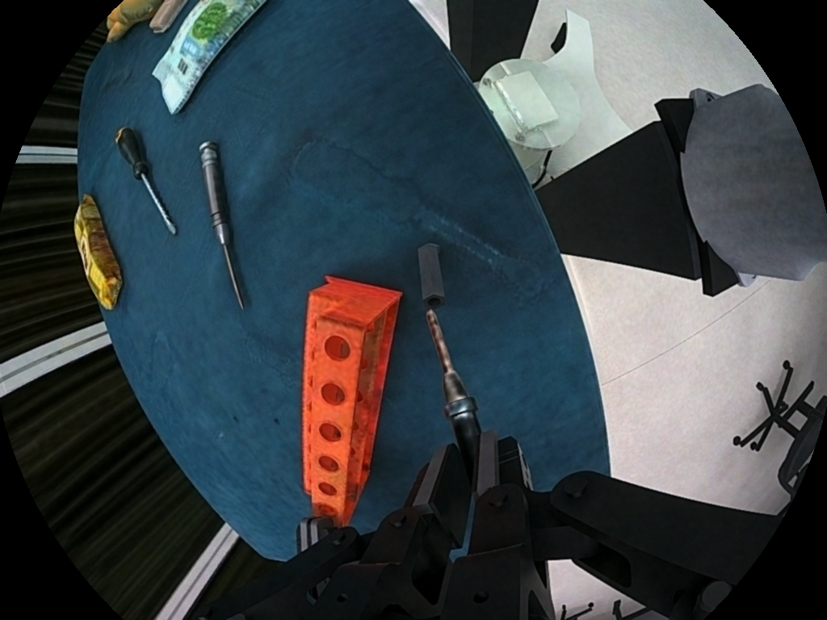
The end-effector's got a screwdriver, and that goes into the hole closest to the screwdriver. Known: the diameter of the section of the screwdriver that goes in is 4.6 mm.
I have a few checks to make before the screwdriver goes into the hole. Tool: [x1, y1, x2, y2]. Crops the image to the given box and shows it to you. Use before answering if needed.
[370, 280, 470, 380]
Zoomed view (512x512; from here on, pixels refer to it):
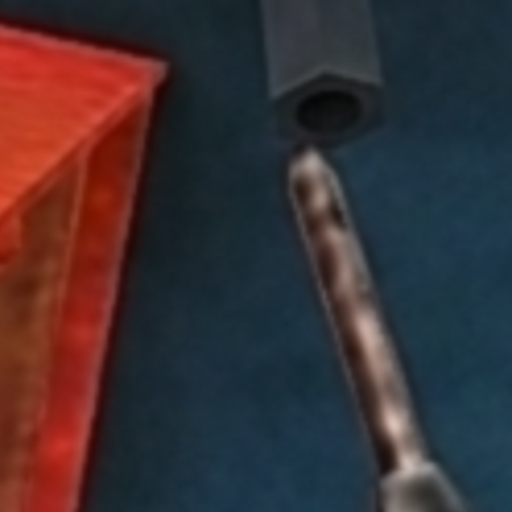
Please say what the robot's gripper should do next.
Swing the screwdriver's back end 10° to the left and 5° nearer to the camera, pivoting on its leading end. Shift the screwdriver 3 mm to the right and 1 mm further from the camera. Then guide it straight in.
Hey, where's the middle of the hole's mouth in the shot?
[329, 112]
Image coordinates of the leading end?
[302, 149]
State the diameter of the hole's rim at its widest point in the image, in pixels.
70 px
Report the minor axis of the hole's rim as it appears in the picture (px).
43 px
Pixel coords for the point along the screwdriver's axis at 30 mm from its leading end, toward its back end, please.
[394, 435]
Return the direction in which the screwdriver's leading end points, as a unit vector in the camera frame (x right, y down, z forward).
[-0.23, -0.81, 0.54]
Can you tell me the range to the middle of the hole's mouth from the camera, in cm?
14.5 cm
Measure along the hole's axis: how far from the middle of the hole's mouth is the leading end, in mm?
5 mm
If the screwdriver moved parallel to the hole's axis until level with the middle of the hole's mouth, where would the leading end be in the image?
[297, 107]
